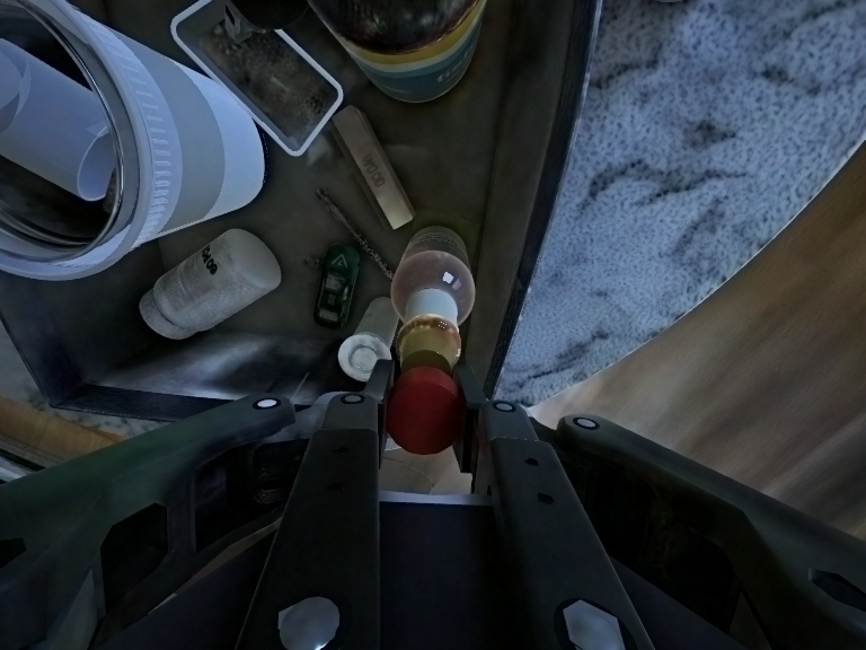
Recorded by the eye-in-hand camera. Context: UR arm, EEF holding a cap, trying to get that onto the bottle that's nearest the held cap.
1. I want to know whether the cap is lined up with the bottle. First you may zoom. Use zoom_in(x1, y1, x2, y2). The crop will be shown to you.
zoom_in(340, 320, 480, 460)
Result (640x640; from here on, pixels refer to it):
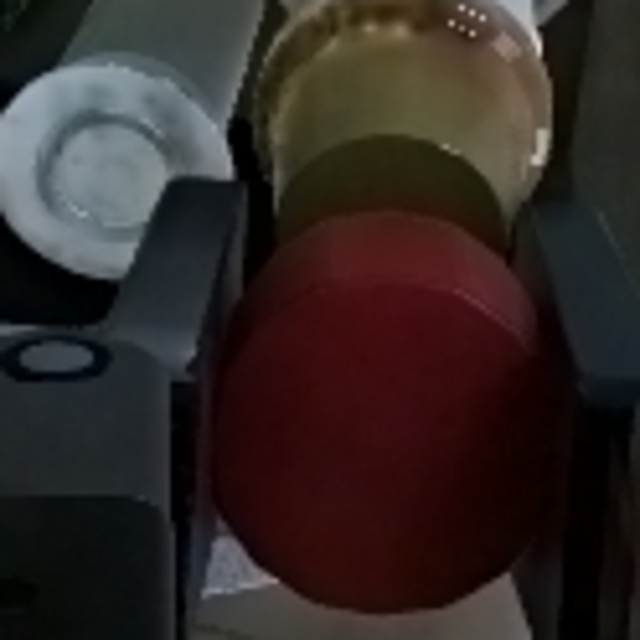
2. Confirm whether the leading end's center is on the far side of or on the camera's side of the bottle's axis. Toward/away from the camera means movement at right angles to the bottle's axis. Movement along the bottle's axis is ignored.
Far side
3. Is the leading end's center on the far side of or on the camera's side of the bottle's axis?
Far side
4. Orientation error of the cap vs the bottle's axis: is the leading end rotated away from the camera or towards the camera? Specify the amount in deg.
13° away
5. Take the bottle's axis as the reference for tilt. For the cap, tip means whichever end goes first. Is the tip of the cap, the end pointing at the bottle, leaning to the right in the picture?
No
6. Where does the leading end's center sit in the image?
(384, 361)
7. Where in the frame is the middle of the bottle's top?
(390, 237)
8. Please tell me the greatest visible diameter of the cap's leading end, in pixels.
315
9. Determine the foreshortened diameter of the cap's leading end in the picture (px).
297
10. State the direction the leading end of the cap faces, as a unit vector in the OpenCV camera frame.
[-0.03, -0.20, 0.98]
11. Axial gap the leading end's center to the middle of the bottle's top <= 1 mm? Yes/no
No
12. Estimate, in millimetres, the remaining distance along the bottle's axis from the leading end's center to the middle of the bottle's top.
7.9 mm
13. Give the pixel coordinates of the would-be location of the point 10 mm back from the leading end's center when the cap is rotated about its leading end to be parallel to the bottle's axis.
(377, 449)
